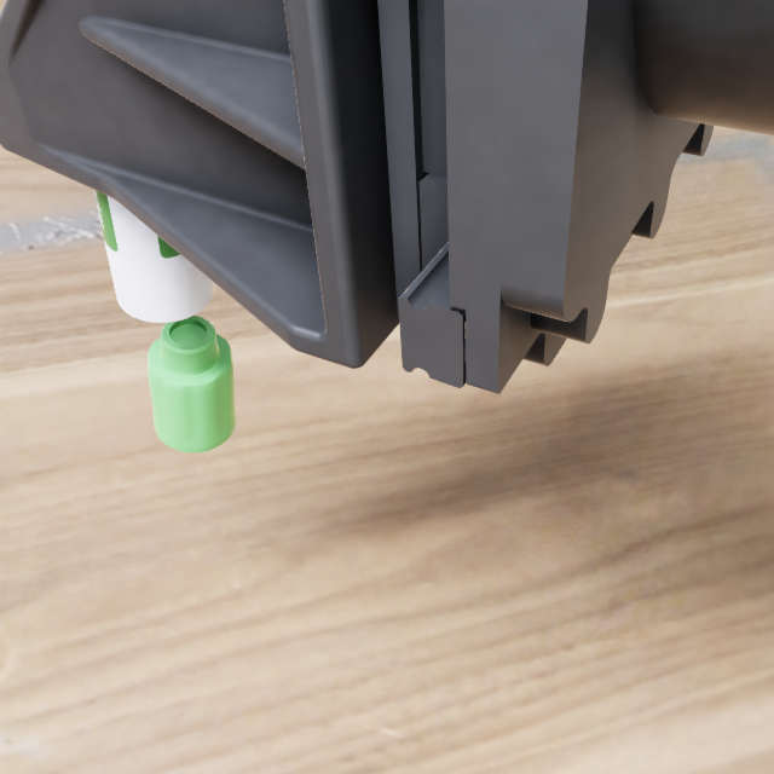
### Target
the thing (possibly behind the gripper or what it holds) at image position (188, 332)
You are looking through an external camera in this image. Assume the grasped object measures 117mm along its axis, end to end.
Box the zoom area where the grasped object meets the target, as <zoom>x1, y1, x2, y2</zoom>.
<zoom>50, 220, 270, 440</zoom>
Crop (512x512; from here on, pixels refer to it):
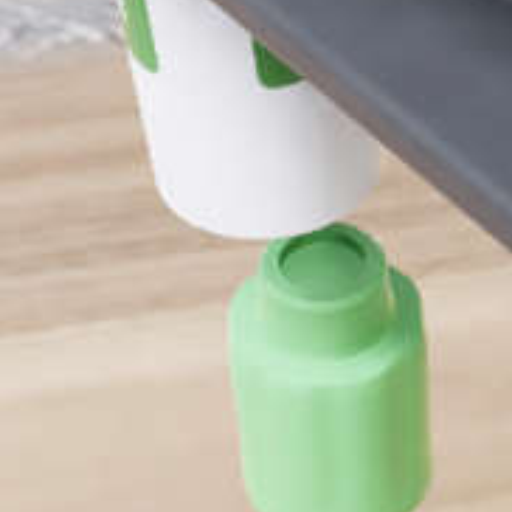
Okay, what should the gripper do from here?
Swing the grasped object's rear end 3 deg to the right and 4 deg toward the viewer, pivoting on its bottom. Move the grasped object 3.2 mm to the right and 3.4 mm away from the viewer. Then guide it straight on.
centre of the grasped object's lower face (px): (271,169)
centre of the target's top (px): (322,260)
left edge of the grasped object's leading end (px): (157,181)
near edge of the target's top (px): (326,307)
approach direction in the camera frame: [-0.10, 0.66, 0.74]
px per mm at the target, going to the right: 12.3
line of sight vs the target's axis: 45 deg
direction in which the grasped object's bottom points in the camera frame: [-0.04, 0.70, 0.71]
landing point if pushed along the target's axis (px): (284,293)
